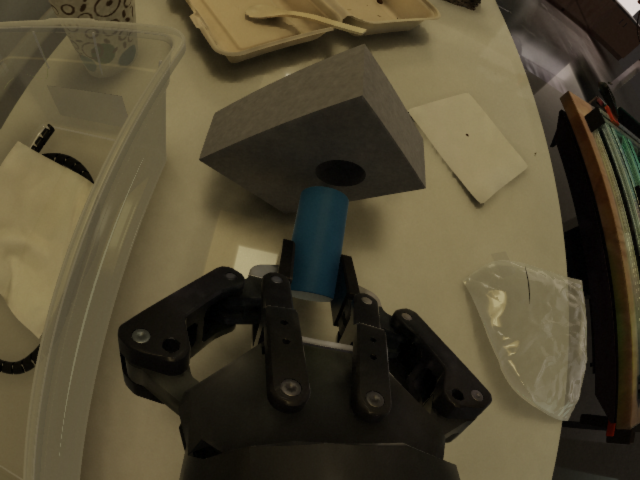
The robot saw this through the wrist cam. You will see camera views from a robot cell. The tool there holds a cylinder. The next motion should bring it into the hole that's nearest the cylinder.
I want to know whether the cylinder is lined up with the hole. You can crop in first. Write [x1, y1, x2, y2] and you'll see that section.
[230, 110, 450, 330]
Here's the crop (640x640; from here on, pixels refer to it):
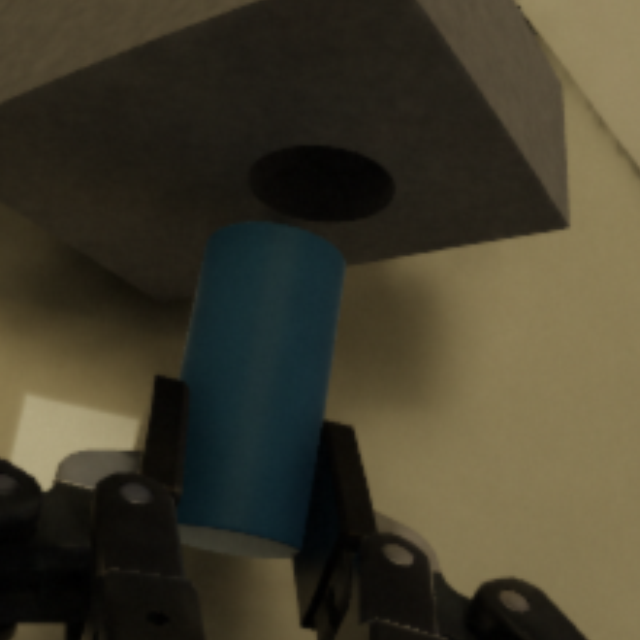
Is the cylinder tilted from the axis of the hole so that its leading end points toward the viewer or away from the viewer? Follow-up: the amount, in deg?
0°
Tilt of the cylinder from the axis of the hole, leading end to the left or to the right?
Right
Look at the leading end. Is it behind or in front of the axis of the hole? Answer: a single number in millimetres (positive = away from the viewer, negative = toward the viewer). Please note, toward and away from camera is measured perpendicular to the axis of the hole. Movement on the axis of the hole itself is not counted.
6.5
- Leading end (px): (276, 255)
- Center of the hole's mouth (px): (321, 186)
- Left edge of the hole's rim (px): (247, 178)
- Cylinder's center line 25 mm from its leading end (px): (256, 370)
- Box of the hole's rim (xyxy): [248, 145, 395, 222]
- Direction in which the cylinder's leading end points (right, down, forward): [0.16, -0.93, 0.32]
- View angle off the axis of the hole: 59°
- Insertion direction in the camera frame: [0.11, -0.94, 0.33]
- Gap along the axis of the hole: 13.5 mm
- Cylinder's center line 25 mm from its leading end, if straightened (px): (263, 370)
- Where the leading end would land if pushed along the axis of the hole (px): (282, 198)
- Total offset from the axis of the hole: 10.0 mm
